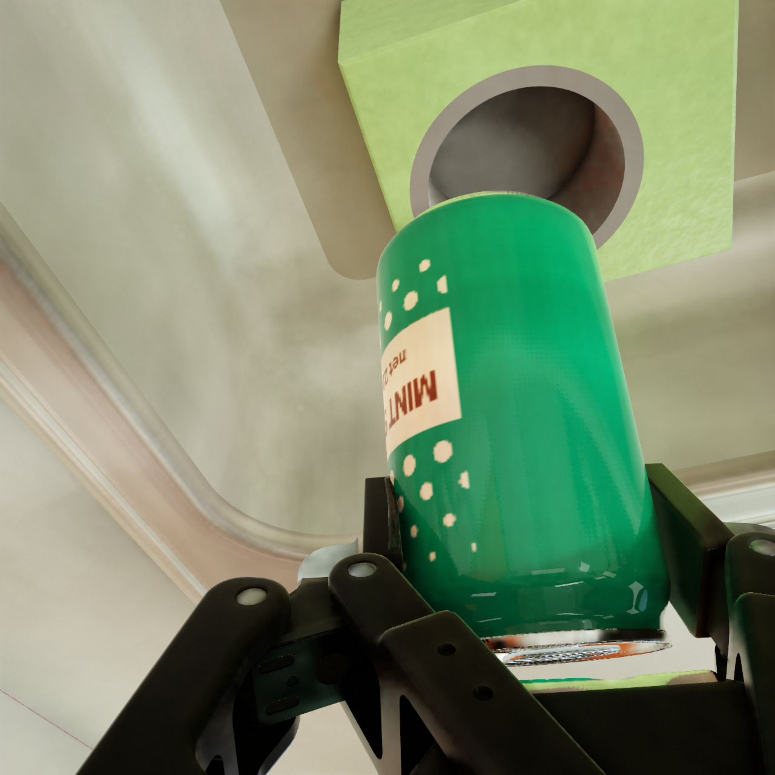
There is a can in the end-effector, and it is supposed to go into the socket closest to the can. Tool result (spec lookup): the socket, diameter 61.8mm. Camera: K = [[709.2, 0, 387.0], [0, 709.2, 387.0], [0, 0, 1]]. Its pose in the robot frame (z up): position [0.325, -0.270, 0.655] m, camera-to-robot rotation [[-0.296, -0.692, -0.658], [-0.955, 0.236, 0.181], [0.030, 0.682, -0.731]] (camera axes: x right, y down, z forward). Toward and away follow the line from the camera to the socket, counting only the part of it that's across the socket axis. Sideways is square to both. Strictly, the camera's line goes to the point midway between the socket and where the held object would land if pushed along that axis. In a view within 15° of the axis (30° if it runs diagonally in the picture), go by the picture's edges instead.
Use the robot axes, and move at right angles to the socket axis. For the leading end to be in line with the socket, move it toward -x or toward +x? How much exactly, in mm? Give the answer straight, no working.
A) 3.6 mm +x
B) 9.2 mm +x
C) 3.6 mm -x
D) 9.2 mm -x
D
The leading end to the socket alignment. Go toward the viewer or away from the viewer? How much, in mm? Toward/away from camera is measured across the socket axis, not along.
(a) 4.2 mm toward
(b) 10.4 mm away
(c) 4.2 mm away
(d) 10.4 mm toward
b
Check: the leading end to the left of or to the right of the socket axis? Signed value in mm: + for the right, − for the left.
-17.3
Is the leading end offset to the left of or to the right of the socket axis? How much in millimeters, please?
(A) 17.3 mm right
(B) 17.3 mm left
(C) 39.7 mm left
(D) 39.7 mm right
B
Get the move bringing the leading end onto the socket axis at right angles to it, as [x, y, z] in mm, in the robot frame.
[-9.2, -17.9, 0.0]
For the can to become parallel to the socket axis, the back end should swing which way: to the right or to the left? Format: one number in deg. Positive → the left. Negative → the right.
-6
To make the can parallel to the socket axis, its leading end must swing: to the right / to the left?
left
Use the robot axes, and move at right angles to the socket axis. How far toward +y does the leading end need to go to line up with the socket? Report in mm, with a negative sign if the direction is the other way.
-17.9
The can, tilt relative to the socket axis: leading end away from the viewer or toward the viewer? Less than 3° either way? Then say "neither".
toward
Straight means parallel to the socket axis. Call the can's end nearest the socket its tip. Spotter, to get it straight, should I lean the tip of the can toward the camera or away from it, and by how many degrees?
Away from the camera, 21°
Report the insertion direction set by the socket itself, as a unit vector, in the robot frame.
[0.00, 0.00, -1.00]
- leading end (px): x=481, y=249
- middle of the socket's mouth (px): x=525, y=185
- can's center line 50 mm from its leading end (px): x=505, y=421
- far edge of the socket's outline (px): x=546, y=262
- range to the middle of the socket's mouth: 23.8 cm
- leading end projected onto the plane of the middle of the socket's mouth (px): x=463, y=176
